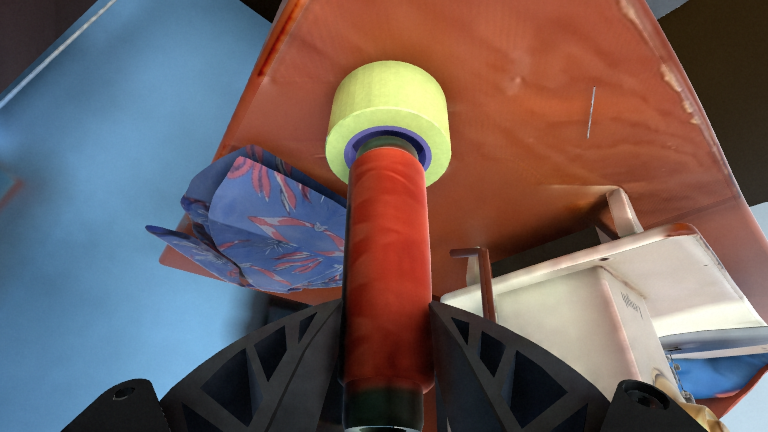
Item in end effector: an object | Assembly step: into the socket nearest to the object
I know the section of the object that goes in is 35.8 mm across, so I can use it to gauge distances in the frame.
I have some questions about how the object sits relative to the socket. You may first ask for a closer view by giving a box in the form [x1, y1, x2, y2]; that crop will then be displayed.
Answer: [200, 2, 630, 432]
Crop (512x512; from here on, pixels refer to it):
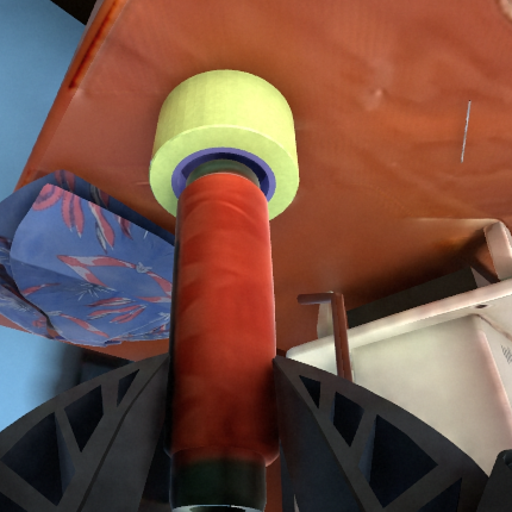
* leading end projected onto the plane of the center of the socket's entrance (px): (222, 183)
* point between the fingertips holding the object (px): (219, 387)
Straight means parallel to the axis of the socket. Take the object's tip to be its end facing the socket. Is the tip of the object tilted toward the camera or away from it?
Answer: away
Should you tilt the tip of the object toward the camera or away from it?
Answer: toward
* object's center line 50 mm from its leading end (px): (220, 285)
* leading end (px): (222, 190)
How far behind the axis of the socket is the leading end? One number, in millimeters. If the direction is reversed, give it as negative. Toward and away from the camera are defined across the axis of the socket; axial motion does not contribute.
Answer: -2.2
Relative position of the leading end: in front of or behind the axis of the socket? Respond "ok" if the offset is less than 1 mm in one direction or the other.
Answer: in front
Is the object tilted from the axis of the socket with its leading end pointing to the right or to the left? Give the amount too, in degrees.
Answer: left, 1 degree
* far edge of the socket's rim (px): (222, 215)
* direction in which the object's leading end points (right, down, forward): [0.02, -0.76, 0.65]
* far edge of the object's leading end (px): (221, 217)
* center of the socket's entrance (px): (223, 186)
